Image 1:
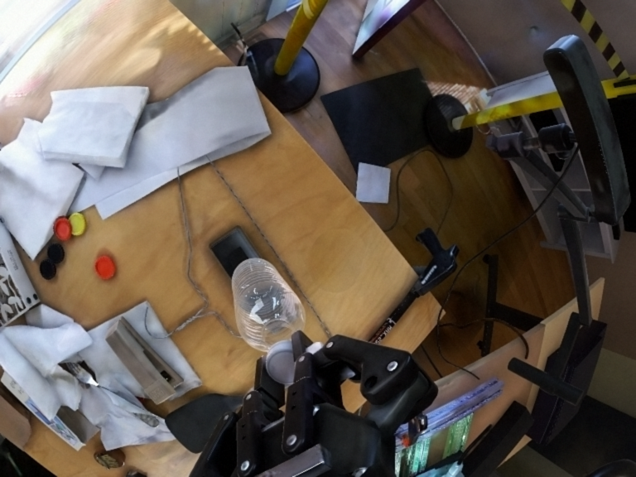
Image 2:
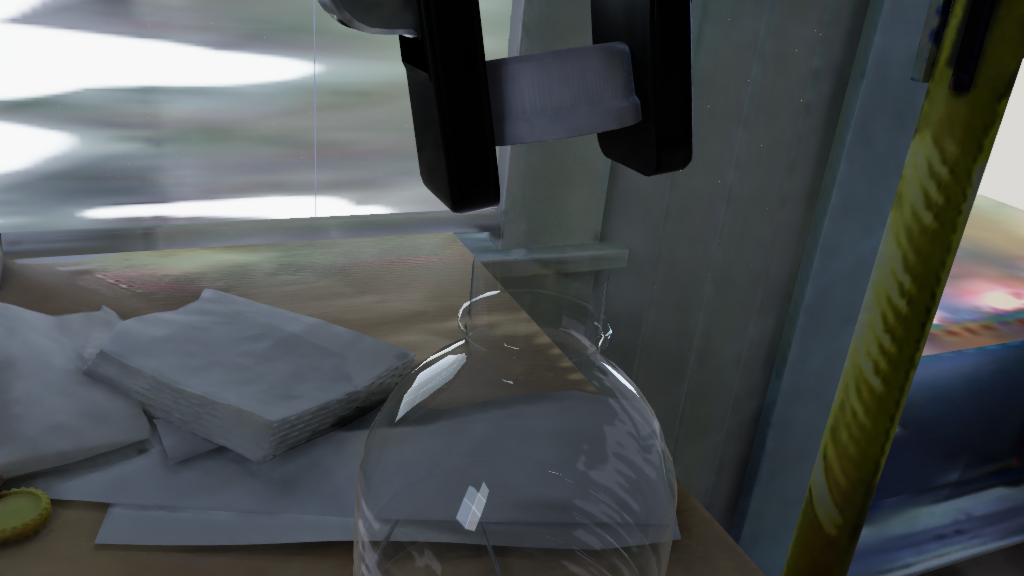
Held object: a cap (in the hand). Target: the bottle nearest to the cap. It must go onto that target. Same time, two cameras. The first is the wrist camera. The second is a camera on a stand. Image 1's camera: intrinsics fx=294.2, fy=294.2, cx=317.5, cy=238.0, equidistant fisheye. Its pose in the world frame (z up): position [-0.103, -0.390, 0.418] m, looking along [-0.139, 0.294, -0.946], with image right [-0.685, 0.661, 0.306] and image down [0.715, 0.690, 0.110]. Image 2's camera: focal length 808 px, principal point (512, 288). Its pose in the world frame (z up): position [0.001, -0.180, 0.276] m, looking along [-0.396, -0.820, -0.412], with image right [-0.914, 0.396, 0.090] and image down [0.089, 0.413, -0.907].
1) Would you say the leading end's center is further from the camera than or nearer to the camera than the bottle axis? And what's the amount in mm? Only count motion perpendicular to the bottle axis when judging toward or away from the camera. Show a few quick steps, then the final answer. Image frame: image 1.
Image 1: leading end at (287, 359), bottle at (278, 335)
Image 2: leading end at (552, 132), bottle at (535, 317)
Let g be the gap along the axis, d the offset away from image 1's camera, and s the offset to the right in image 1
s ≈ -0.9 mm
In image 1 it looks 17.1 mm out along the axis: 0.45 g + 0.89 d = 17.1
In image 2 it looks 29.5 mm out along the axis: 0.9 g - 0.44 d + 0.02 s = 29.5
Solving: g = 33.8 mm, d = 2.1 mm
Answer: further, 2.1 mm
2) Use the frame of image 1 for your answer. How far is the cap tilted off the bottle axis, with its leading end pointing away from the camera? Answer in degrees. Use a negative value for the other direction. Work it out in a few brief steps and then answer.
Leading end at (287, 359)
10 mm back along its center line: (286, 365)
If it were straight, that would be at (291, 366)
The difference has a component of 1.9 px nearer to the camera
At about 1.28 px/mm, that's 1.9 / 1.28 = 1.5 mm
Its rear end leans asin(1.5 / 10) = 9° that way, so its leading end points further from the camera
Answer: 9
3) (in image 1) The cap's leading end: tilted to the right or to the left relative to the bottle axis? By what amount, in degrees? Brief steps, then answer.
Leading end at (287, 359)
10 mm back along its center line: (286, 365)
If it were straight, that would be at (291, 366)
The difference has a component of 3.6 px to the left
At about 1.55 px/mm, that's 3.6 / 1.55 = 2.3 mm
Its rear end leans asin(2.3 / 10) = 13° that way, so its leading end points to the right
Answer: right, 13 deg
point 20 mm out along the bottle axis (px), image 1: (283, 347)
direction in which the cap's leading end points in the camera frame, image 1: [-0.04, -0.05, 1.00]
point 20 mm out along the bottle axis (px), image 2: (547, 211)
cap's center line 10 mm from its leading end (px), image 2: (543, 67)
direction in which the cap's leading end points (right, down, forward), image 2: [0.14, 0.95, 0.26]
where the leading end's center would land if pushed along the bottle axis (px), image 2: (530, 322)
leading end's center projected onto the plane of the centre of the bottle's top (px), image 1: (278, 338)
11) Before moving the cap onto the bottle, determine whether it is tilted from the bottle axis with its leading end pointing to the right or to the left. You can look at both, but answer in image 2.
right
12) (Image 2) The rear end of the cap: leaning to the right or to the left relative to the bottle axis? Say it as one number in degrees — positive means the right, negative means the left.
-14
